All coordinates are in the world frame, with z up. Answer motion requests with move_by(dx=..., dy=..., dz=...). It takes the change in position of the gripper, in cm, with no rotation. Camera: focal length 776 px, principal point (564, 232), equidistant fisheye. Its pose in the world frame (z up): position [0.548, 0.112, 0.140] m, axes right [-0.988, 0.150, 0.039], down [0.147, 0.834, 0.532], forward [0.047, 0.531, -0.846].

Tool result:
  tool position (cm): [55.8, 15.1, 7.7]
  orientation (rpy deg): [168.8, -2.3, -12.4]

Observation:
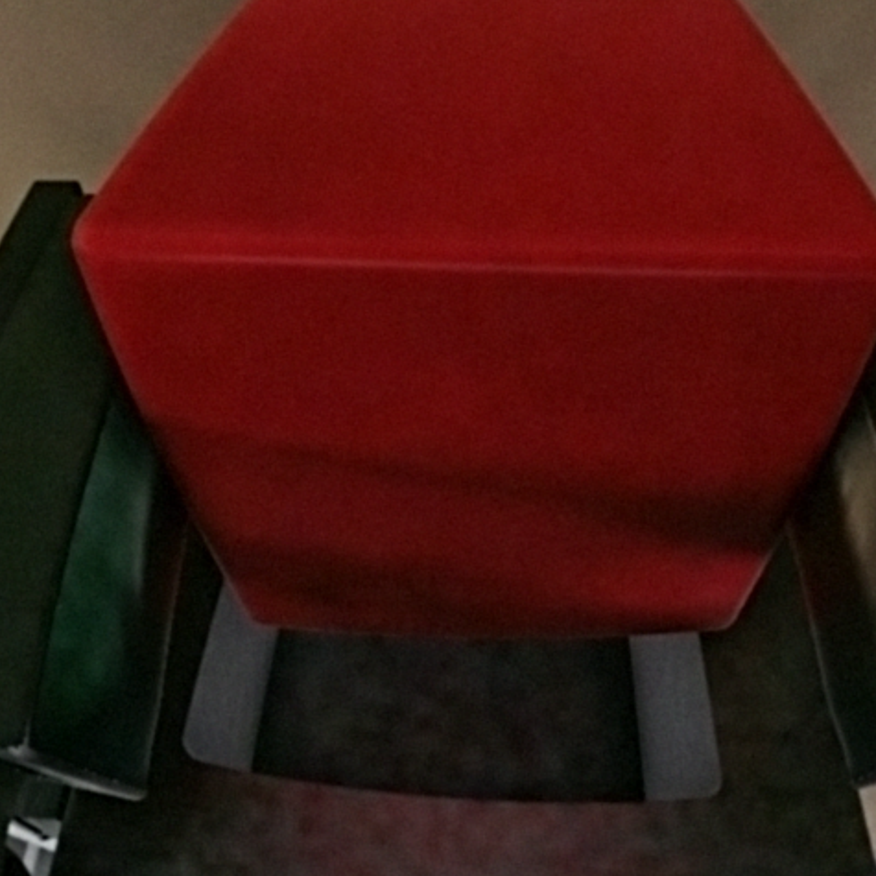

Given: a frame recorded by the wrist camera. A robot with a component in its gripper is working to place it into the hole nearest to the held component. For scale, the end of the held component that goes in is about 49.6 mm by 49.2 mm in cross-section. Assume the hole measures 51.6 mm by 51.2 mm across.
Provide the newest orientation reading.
[168.8, -2.3, -12.4]
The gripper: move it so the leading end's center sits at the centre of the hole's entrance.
move_by(dx=0.4, dy=0.4, dz=1.4)
